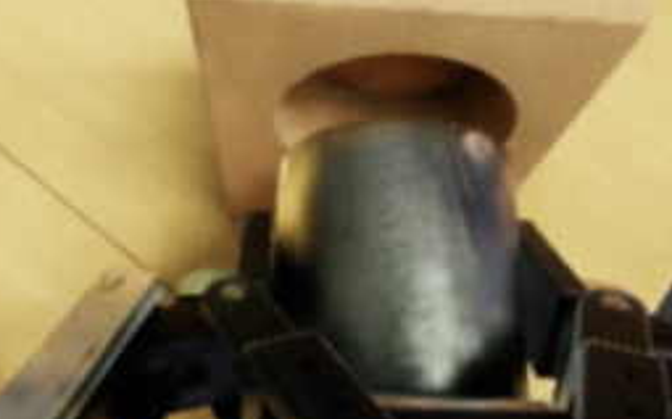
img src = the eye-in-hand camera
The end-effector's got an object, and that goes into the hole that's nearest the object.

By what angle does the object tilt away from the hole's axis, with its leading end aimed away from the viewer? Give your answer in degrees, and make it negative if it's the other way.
-6
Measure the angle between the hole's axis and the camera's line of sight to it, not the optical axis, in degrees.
60
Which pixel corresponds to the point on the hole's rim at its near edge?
[393, 53]
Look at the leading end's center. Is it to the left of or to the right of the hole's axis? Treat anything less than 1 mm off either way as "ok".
ok
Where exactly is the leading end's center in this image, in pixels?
[394, 162]
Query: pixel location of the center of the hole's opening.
[392, 127]
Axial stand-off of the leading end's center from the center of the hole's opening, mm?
8 mm
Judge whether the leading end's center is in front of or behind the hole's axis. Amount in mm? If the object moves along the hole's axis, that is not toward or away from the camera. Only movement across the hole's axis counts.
3 mm behind
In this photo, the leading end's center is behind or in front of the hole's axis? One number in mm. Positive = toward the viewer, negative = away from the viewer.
-3
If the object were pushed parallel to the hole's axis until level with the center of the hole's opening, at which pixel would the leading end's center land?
[394, 134]
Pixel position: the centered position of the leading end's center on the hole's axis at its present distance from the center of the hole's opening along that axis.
[392, 156]
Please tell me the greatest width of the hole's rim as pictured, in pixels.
243
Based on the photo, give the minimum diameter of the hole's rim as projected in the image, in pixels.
127
